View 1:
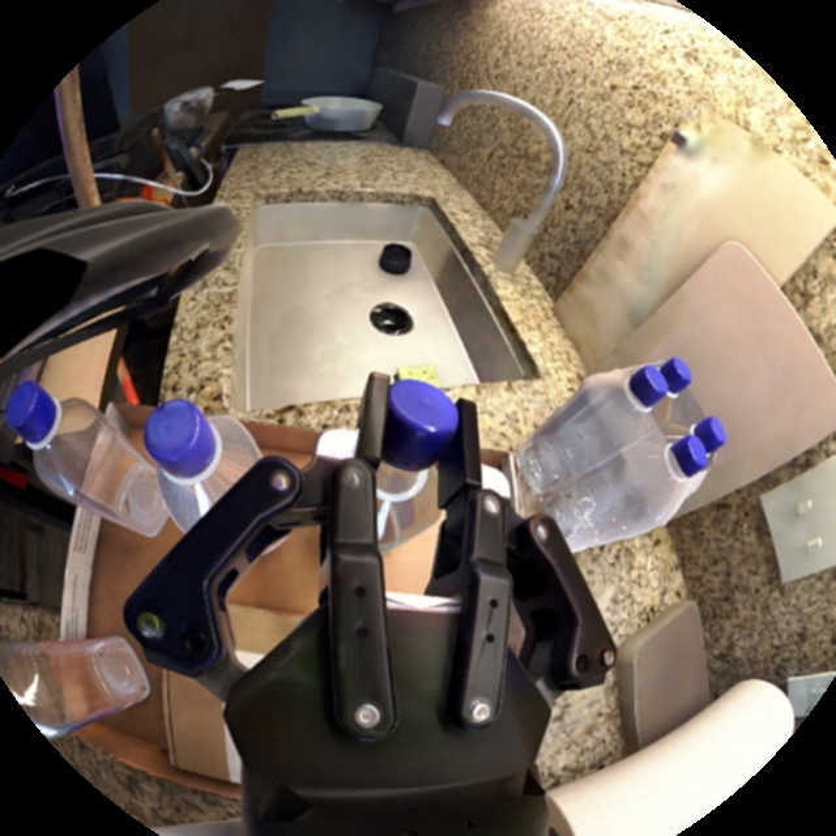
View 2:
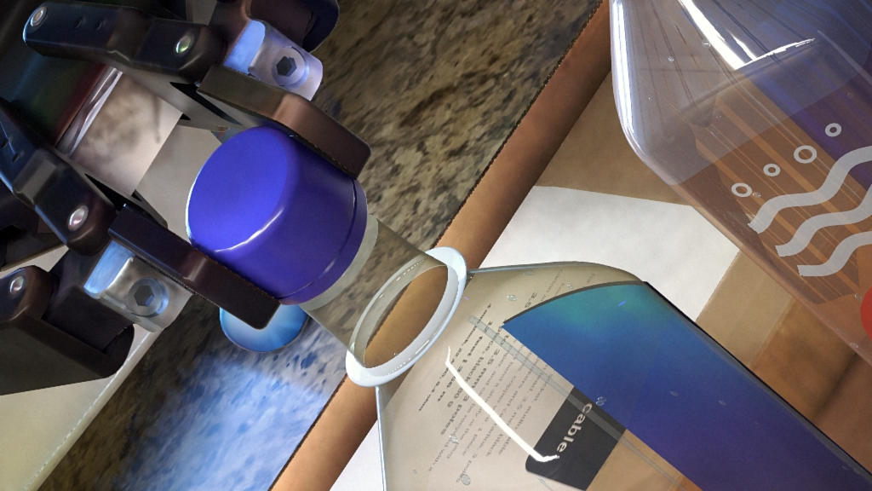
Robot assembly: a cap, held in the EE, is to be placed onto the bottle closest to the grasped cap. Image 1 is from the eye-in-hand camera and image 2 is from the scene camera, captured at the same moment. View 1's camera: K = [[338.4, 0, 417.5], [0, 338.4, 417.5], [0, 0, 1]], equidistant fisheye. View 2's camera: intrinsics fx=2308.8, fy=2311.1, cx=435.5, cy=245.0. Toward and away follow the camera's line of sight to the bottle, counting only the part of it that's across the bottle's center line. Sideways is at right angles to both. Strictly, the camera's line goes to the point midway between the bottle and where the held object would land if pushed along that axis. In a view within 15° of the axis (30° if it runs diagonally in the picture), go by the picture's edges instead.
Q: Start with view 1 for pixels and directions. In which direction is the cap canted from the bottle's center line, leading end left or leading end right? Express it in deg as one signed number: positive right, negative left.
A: -1
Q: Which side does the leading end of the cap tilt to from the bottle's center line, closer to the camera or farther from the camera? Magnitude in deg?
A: closer, 20 degrees
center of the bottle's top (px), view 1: (401, 450)
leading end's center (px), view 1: (403, 442)
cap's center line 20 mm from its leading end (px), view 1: (422, 405)
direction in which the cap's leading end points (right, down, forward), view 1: [-0.37, 0.70, 0.61]
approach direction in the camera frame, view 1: [-0.24, 0.48, 0.84]
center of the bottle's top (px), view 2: (337, 261)
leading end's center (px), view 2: (310, 236)
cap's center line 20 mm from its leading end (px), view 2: (242, 193)
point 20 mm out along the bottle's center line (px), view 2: (262, 201)
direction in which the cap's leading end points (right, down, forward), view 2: [0.60, 0.40, 0.69]
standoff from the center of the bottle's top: 0.8 cm
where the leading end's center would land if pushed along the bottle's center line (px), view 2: (338, 259)
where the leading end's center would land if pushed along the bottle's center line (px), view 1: (399, 450)
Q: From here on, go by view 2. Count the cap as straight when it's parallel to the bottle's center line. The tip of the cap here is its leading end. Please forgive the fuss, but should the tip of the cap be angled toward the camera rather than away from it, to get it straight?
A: Yes
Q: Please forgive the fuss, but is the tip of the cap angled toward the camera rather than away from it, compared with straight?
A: No
